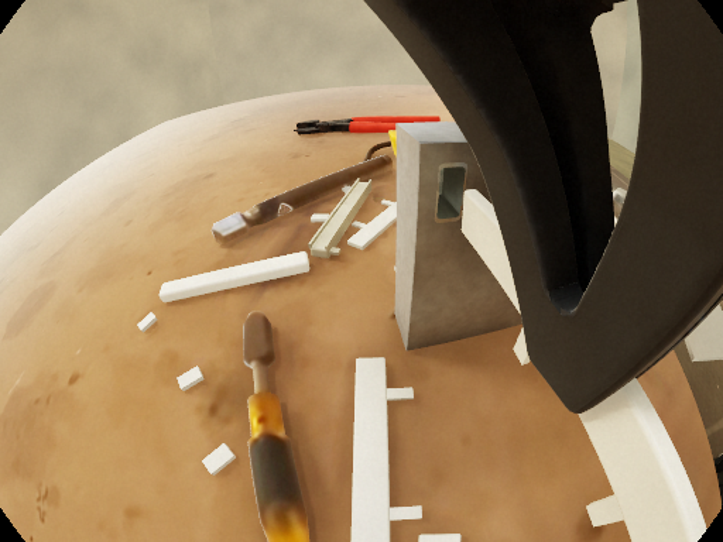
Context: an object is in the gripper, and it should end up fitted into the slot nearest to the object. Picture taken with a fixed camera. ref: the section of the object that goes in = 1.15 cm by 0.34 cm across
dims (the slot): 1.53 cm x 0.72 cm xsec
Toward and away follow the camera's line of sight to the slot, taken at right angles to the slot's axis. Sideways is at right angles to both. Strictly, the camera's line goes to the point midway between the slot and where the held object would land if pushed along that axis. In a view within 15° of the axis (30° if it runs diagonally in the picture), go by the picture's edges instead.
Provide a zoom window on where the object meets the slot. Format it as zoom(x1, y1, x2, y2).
zoom(370, 120, 540, 290)
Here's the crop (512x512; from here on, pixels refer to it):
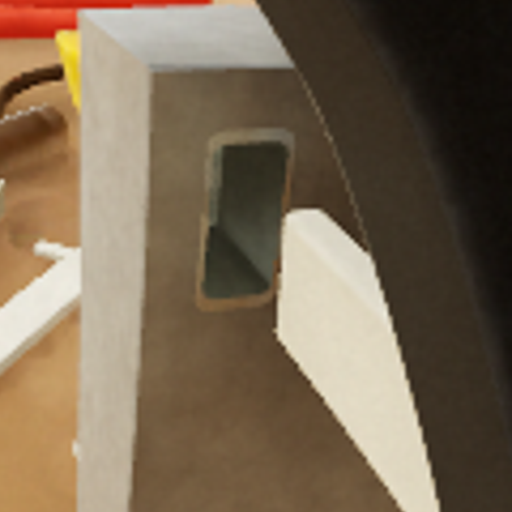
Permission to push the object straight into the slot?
Not yet. Turn the object 3.2° clockwise, as seen from its back end. Then push it straight in.
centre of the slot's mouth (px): (244, 223)
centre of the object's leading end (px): (296, 273)
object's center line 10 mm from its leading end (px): (354, 338)
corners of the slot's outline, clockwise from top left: (213, 144), (289, 141), (271, 293), (200, 301)
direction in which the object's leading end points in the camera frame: [-0.14, -0.62, 0.77]
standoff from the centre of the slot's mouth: 10 mm
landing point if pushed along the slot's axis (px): (249, 220)
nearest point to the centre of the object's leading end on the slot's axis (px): (291, 276)
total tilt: 1.8°
